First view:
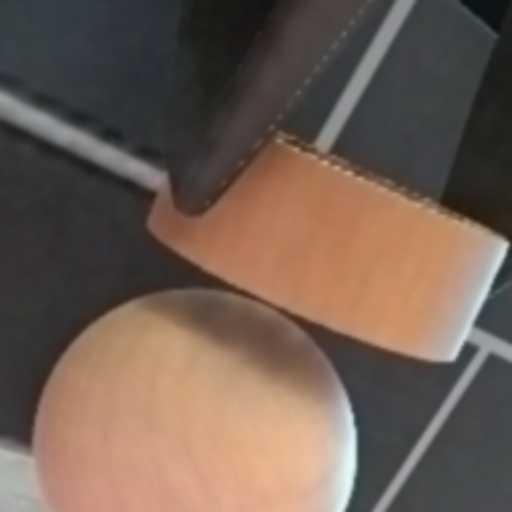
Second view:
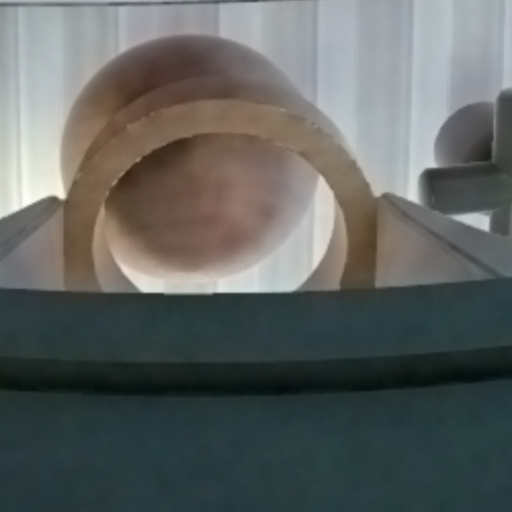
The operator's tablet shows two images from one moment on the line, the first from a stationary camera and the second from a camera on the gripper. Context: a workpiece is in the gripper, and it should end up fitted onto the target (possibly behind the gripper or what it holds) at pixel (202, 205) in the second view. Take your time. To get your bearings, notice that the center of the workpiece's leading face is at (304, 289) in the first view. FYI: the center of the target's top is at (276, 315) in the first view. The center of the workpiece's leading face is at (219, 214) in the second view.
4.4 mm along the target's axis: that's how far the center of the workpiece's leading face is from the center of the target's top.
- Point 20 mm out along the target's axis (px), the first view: (361, 171)
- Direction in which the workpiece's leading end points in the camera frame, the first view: [-0.40, 0.87, 0.29]
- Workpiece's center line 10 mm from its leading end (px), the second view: (219, 236)
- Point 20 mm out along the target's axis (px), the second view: (218, 262)
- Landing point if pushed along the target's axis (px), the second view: (215, 203)
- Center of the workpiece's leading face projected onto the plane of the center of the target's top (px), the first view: (286, 319)

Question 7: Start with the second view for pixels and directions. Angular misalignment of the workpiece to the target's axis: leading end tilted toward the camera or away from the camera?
Away

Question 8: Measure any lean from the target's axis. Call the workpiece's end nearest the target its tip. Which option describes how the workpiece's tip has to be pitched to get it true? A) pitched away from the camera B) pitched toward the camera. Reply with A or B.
B

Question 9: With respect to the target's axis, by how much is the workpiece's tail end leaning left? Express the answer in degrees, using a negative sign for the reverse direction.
4

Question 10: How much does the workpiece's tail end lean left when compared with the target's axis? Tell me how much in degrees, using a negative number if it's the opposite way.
4

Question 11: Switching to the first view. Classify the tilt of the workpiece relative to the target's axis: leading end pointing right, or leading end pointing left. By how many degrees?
8 deg right

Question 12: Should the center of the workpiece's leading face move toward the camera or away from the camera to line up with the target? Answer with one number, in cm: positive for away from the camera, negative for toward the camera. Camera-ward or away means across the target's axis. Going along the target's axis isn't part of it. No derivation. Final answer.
-0.13

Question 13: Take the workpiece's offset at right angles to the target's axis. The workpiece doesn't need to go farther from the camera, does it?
No, it doesn't.

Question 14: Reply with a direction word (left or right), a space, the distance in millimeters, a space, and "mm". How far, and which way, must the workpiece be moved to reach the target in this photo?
left 1.3 mm

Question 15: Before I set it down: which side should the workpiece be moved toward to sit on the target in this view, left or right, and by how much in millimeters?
Left, 1.3 millimeters
